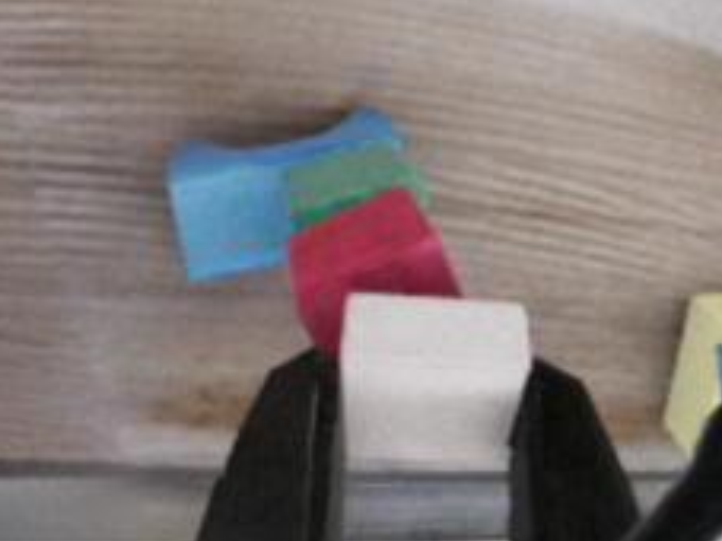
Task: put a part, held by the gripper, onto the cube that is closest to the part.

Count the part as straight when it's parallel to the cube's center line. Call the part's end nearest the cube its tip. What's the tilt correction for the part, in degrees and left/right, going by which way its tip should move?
19° left
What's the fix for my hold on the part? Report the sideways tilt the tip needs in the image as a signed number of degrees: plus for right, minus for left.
-19°
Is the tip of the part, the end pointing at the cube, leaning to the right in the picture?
Yes
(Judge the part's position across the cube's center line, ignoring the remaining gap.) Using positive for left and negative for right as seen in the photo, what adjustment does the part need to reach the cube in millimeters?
+5 mm
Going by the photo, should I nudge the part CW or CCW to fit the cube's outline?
Nudge it 23° CCW.
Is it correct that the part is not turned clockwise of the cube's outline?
No
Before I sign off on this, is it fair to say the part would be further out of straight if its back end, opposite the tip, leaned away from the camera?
Yes
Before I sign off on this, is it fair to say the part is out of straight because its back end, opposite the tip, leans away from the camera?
Yes
